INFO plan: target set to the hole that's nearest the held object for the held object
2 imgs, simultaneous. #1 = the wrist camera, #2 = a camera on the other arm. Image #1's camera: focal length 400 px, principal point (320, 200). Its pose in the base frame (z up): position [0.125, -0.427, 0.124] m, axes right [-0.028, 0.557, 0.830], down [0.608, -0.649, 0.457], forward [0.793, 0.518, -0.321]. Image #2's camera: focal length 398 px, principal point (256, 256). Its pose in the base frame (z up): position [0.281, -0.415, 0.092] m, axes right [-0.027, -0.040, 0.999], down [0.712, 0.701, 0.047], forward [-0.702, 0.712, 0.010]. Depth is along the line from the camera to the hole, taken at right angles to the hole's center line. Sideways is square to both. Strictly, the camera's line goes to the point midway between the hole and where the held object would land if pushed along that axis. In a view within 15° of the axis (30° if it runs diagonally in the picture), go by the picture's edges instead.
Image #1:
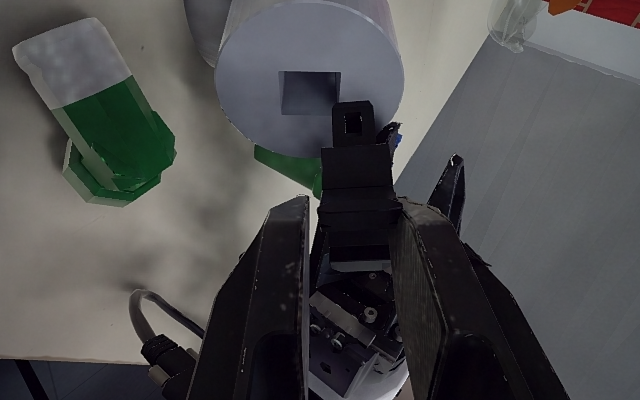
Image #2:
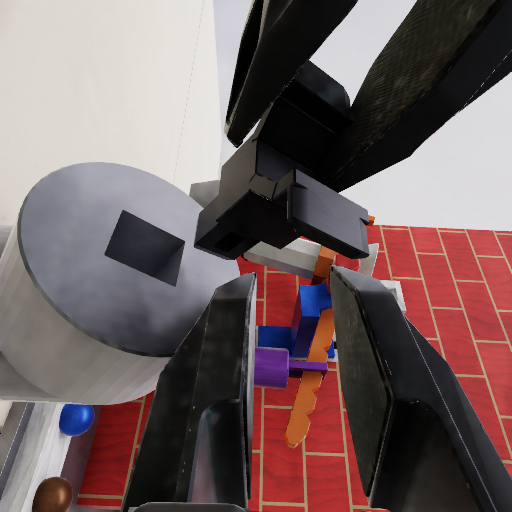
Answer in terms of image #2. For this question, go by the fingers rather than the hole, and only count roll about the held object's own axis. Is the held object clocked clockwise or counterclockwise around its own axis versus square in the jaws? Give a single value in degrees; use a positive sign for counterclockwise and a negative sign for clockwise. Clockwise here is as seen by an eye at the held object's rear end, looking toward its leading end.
7
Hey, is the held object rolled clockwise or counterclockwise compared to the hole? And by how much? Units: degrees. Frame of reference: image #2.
7° counterclockwise
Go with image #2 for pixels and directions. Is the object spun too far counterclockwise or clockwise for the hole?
Counterclockwise
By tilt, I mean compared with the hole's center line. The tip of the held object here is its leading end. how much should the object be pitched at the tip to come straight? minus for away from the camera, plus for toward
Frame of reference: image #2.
+11°
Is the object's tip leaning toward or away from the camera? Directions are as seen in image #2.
It's leaning away from the camera.
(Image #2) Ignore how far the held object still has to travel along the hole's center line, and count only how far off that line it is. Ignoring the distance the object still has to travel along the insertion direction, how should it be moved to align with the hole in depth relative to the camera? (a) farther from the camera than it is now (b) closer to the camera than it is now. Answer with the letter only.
b
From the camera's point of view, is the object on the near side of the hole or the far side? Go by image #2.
The far side.
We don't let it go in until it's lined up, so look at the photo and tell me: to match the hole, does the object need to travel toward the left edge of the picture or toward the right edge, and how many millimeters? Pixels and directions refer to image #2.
Toward the left edge, 11.5 mm
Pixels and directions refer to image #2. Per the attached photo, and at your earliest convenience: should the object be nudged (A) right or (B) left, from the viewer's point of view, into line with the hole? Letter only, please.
B
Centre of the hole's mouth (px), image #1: (309, 94)
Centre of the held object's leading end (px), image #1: (352, 109)
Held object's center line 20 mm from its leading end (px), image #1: (355, 166)
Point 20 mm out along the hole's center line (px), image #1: (309, 138)
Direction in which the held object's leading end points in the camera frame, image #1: [-0.01, -0.90, 0.44]
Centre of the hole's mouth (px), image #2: (148, 247)
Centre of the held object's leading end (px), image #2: (211, 241)
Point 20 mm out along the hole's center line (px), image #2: (186, 199)
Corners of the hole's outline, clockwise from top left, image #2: (122, 209), (185, 241), (175, 287), (103, 255)
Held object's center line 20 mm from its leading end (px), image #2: (255, 204)
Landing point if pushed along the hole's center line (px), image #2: (192, 261)
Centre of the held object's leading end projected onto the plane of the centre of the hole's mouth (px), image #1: (350, 88)
